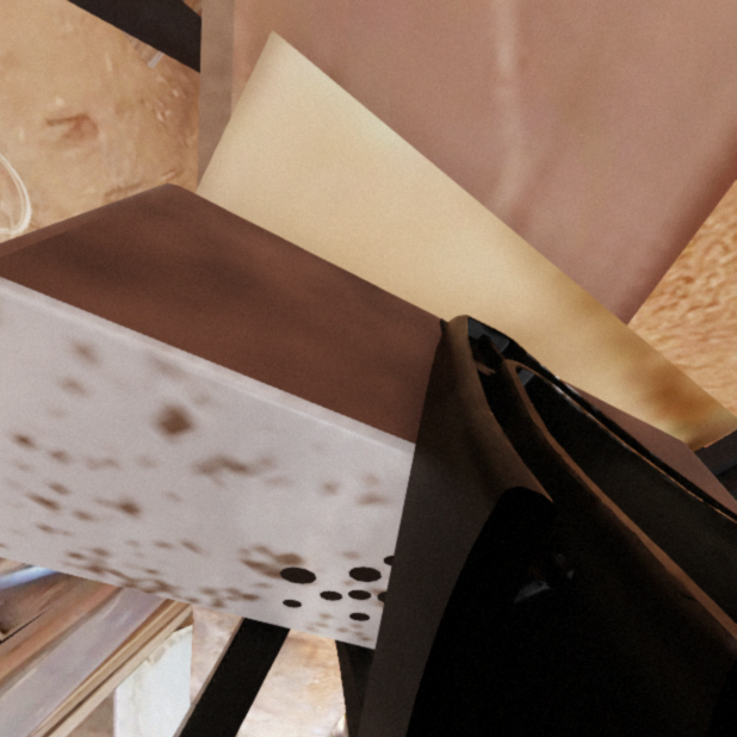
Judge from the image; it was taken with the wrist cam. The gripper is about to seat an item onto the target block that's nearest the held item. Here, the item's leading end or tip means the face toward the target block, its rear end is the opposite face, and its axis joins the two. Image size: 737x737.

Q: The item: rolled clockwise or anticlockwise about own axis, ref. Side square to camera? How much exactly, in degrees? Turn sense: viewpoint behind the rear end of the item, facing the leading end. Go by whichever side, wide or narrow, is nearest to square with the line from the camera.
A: Clockwise, 31°
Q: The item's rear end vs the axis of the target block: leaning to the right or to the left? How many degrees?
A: Left, 1°
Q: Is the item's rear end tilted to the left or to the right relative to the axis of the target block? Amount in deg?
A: Left, 1°
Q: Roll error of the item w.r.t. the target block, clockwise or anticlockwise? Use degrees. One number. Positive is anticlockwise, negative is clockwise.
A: +7
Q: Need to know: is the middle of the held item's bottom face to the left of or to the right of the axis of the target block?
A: Left
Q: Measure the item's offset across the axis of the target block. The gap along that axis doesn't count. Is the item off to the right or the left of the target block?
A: It's off to the left.
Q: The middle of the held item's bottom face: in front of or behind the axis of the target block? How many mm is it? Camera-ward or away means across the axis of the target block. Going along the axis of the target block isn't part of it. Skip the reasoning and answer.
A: In front, 3 mm
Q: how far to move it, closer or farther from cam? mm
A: farther, 3 mm
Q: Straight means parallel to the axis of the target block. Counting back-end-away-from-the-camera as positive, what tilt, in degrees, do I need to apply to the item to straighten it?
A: -8 degrees
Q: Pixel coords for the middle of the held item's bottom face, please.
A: x=390, y=427
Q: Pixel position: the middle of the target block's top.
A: x=403, y=411
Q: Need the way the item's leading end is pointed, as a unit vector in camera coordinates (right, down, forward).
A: [0.07, -0.62, 0.78]
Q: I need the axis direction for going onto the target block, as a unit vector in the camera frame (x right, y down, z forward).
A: [0.07, -0.51, 0.86]
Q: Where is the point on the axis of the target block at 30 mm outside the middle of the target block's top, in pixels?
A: x=412, y=501
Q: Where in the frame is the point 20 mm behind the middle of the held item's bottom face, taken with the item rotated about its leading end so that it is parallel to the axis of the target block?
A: x=393, y=492
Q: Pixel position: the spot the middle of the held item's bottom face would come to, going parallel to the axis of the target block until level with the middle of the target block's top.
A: x=390, y=404
